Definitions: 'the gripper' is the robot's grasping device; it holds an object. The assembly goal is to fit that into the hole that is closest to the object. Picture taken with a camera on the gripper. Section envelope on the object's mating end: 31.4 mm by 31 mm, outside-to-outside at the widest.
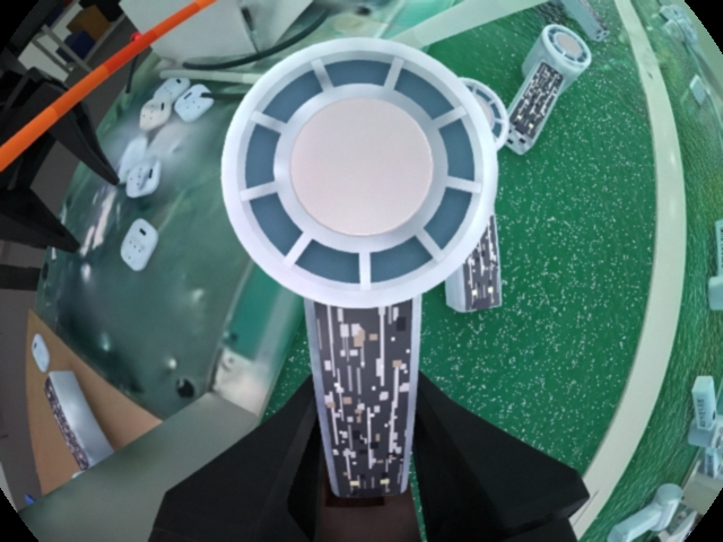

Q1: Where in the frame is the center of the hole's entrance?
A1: x=353, y=478
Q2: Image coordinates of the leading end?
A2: x=368, y=469
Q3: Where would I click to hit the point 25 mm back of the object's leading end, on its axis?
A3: x=367, y=433
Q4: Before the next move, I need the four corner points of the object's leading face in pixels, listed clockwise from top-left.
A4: x=334, y=446, x=399, y=443, x=408, y=494, x=331, y=498
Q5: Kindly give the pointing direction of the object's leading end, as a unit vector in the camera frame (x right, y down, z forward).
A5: [0.03, 0.97, 0.24]
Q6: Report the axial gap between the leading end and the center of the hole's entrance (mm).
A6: 4.5
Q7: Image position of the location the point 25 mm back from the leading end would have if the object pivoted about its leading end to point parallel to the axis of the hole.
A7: x=368, y=431
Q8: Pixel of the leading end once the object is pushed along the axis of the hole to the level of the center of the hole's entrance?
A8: x=368, y=475
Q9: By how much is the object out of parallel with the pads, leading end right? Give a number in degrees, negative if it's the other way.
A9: 0.0
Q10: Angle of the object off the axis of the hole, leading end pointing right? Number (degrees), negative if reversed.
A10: 1.5
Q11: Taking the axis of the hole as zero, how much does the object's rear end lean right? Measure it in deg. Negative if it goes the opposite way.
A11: -1.5
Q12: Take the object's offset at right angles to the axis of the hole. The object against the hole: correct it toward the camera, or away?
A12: toward the camera
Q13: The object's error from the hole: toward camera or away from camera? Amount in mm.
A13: Away from camera, 1.7 mm.
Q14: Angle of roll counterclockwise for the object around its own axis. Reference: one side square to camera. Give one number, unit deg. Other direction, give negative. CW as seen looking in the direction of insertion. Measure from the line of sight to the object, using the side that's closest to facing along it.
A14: 1.2
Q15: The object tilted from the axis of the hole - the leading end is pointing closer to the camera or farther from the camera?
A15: Farther
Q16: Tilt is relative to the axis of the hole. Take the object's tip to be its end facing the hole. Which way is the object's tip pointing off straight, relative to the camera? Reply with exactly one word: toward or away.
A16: away
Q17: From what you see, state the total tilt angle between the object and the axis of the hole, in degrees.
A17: 2.3
